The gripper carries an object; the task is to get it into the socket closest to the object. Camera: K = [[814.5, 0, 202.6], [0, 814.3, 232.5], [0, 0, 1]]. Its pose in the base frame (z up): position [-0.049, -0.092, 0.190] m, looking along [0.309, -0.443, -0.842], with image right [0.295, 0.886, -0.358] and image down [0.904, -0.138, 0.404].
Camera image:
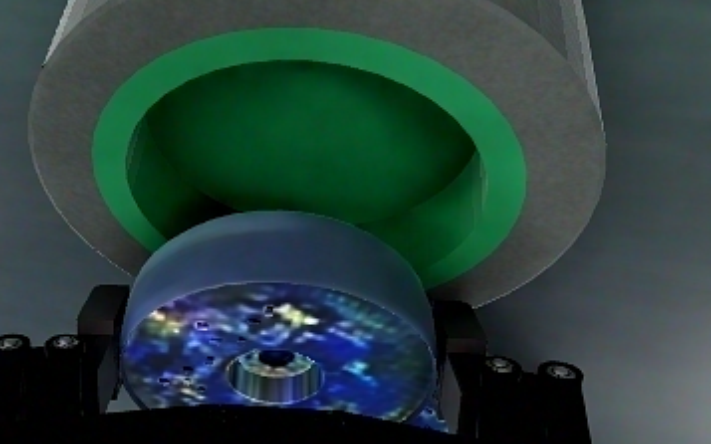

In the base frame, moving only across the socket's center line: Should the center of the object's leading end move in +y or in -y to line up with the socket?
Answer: +y
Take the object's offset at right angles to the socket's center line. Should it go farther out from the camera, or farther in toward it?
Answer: Farther in toward the camera, 33.7 mm.
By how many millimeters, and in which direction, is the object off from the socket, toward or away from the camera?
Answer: 33.7 mm away from the camera
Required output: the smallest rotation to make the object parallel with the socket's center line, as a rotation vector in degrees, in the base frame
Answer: [6, 5, -4]
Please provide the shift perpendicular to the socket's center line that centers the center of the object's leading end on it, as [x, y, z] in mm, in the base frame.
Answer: [-25.6, 16.0, 15.0]
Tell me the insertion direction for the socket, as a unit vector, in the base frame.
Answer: [-0.51, 0.00, -0.86]
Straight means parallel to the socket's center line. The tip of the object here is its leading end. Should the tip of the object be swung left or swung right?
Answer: It should be swung right.
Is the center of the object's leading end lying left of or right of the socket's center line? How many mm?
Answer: 1.8 mm left
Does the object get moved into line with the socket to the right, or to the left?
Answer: right
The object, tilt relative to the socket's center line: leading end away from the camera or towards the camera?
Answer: Away
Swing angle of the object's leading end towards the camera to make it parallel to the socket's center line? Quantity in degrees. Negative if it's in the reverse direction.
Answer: 7.3
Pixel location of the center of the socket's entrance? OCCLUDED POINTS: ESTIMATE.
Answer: (299, 194)
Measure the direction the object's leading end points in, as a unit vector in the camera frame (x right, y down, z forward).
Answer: [0.08, -0.73, 0.68]
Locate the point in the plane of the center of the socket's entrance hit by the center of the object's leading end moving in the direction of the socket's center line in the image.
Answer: (279, 286)
